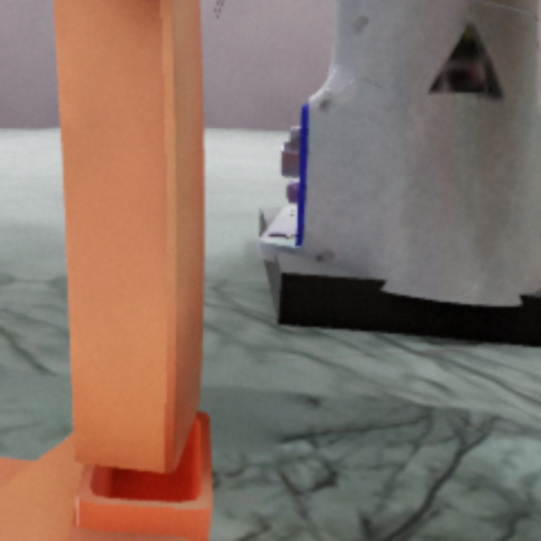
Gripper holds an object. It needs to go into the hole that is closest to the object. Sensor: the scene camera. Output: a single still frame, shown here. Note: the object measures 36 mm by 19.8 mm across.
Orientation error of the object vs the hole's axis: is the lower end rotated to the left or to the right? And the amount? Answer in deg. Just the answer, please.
right, 1 deg
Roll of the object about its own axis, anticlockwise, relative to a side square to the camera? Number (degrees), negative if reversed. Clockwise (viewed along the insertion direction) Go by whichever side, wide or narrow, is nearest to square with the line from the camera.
-12
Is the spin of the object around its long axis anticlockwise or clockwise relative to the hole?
clockwise
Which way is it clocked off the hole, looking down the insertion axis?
Clockwise
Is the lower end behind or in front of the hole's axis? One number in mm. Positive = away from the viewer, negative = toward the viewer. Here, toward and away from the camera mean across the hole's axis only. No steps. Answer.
10.4
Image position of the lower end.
(142, 426)
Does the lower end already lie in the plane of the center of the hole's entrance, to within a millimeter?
yes
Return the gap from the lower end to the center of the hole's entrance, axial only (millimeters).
0.2 mm
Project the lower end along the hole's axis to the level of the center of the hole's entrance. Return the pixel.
(142, 427)
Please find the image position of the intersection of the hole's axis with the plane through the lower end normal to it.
(149, 450)
